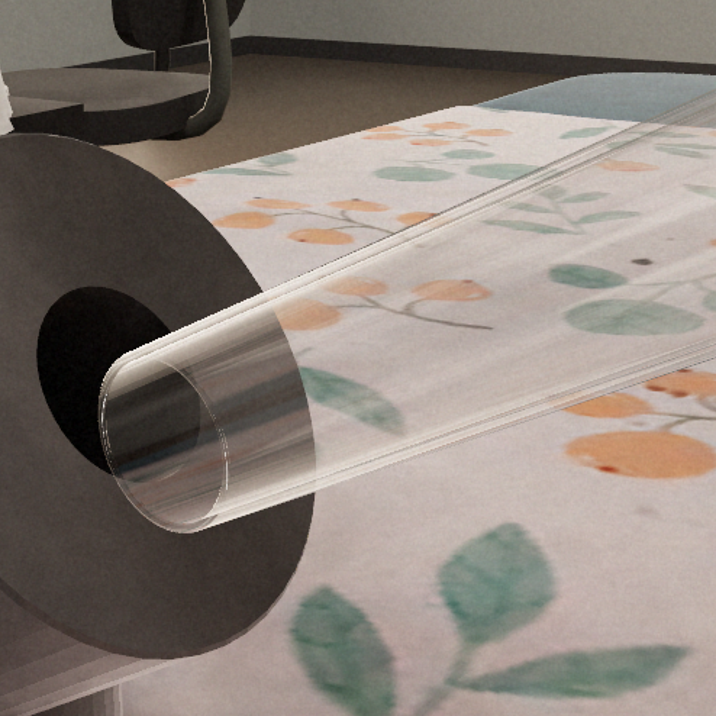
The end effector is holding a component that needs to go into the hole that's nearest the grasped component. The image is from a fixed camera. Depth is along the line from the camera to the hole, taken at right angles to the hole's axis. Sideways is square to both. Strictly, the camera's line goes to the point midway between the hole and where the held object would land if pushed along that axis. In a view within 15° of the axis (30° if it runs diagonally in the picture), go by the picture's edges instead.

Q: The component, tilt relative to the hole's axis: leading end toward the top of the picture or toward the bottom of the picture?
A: Up

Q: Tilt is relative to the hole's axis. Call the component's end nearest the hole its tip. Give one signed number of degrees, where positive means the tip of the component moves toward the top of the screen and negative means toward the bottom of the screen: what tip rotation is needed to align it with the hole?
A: -5

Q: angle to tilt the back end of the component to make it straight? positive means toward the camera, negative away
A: +5°

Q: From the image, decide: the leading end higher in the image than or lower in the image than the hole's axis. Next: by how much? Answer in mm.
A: 7 mm lower

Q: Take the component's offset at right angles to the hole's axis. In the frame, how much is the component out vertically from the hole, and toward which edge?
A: 7 mm, toward the bottom edge
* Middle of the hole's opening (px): [121, 383]
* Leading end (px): [164, 441]
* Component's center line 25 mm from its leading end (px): [361, 364]
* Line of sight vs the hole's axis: 46°
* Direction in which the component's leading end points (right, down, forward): [-0.73, 0.29, 0.62]
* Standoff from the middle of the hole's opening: 2 mm
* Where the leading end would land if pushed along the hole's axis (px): [154, 446]
